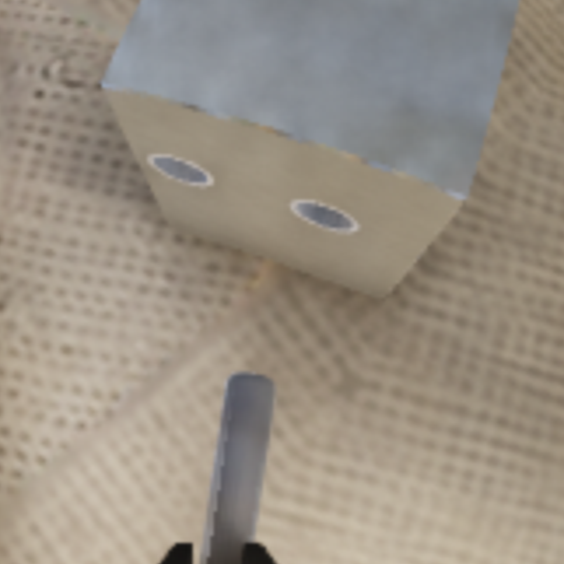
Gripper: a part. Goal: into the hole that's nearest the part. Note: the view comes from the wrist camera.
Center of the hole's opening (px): (324, 216)
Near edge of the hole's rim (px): (327, 207)
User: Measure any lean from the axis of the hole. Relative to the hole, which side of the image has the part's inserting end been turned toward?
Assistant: Left
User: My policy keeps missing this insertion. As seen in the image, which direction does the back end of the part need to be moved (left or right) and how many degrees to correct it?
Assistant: Left, 11 degrees
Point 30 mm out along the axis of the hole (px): (272, 362)
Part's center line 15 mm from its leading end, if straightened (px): (223, 456)
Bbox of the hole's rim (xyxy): [295, 202, 353, 229]
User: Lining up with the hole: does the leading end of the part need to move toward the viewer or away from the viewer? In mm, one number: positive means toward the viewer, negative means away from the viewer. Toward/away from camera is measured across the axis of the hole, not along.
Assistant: -7.4
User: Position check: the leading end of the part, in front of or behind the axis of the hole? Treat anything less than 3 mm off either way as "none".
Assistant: In front
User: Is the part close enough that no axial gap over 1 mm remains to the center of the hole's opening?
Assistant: No
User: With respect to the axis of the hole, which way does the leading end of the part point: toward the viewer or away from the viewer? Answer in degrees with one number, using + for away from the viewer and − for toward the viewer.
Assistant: +6
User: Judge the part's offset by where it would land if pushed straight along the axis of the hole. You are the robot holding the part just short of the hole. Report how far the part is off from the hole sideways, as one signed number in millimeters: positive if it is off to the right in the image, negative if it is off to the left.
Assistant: -2.5 mm
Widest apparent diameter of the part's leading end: 50 px
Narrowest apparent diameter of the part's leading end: 9 px
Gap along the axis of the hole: 34.2 mm
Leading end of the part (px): (253, 375)
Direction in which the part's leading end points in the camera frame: [0.15, -0.98, 0.11]
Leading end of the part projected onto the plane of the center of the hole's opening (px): (316, 200)
